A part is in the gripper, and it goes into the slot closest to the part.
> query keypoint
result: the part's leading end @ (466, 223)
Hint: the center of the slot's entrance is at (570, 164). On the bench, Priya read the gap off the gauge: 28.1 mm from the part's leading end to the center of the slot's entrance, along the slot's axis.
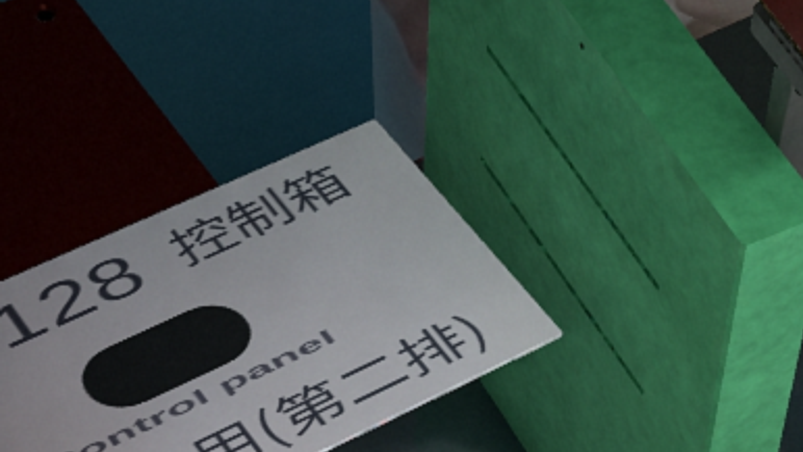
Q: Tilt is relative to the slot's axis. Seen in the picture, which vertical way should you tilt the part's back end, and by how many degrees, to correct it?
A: Up, 4°
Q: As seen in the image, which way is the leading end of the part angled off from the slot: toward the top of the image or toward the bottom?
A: top
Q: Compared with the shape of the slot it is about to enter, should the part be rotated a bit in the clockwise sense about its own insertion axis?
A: Yes
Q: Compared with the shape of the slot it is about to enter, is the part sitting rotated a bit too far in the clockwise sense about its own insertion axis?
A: No
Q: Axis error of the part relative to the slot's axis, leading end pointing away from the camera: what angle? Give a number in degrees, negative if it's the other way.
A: 2
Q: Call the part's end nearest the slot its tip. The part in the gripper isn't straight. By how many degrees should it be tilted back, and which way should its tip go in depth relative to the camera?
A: 2°, tip toward the camera
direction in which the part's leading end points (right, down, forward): [0.82, -0.41, 0.40]
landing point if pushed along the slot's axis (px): (576, 181)
